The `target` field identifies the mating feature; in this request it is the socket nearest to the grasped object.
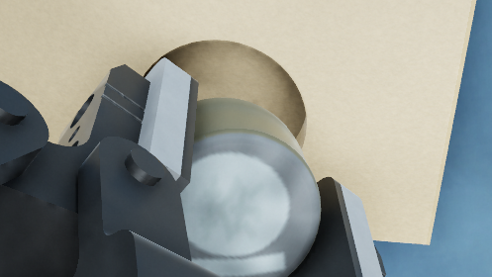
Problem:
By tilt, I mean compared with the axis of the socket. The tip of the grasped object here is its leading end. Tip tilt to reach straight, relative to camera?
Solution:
13° toward the camera.
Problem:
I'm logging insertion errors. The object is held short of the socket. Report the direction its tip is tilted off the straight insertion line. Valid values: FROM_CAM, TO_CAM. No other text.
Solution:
FROM_CAM
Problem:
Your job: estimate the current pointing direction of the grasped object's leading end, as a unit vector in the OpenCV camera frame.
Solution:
[-0.16, -0.36, 0.92]
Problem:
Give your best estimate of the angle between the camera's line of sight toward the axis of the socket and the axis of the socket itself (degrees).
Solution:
27
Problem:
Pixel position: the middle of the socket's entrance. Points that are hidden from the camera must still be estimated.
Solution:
(218, 122)
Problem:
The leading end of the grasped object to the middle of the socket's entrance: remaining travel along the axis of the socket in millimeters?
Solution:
21.7 mm
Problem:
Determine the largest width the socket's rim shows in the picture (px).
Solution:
176
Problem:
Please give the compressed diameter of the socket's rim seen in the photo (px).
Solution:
156
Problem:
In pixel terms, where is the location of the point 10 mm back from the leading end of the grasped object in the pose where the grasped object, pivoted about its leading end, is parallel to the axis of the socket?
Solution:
(212, 211)
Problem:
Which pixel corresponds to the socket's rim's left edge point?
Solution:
(132, 103)
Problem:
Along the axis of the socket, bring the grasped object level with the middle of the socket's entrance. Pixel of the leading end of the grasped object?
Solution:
(230, 126)
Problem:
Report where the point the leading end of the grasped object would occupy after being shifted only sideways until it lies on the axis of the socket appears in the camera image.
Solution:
(206, 177)
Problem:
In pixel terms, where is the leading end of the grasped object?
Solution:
(218, 181)
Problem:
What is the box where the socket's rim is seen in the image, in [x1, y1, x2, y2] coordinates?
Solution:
[131, 40, 306, 197]
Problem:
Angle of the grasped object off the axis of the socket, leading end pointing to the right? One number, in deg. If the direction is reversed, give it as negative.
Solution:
-11
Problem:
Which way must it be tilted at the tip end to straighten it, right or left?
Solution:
right
